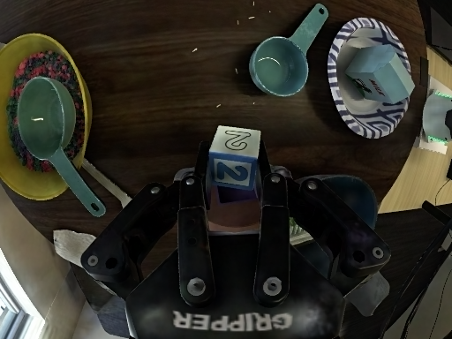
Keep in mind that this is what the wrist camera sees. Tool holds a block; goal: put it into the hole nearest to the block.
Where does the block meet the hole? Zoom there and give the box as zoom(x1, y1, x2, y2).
zoom(170, 110, 300, 240)
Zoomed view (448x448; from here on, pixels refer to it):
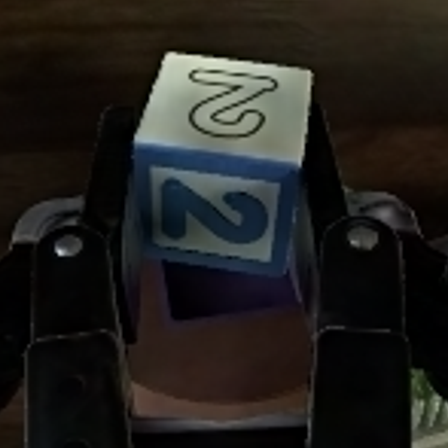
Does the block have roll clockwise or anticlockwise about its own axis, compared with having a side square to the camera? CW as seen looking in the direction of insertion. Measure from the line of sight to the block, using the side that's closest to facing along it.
clockwise
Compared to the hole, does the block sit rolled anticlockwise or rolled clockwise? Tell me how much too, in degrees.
clockwise, 19.0 degrees
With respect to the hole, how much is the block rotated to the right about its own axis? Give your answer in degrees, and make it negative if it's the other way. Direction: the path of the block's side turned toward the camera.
-19.0
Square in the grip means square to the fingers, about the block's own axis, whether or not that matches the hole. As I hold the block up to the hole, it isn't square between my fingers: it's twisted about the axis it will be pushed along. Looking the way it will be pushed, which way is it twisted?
Clockwise
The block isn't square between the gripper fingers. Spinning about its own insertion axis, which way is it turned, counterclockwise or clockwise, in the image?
clockwise
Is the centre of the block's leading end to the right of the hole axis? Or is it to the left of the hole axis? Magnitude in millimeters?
left, 1.3 mm
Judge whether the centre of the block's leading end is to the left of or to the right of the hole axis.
left
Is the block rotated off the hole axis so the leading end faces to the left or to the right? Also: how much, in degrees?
left, 4.1 degrees
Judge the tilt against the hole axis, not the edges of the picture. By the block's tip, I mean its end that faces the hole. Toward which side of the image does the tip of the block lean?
Left
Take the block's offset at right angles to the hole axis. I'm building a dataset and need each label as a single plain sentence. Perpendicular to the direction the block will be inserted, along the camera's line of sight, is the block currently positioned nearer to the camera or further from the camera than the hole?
It is positioned nearer to the camera.
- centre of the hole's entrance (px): (229, 258)
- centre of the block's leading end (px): (222, 215)
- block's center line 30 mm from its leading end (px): (228, 103)
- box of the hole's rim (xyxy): [155, 202, 311, 323]
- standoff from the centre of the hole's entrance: 20.0 mm
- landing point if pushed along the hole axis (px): (224, 276)
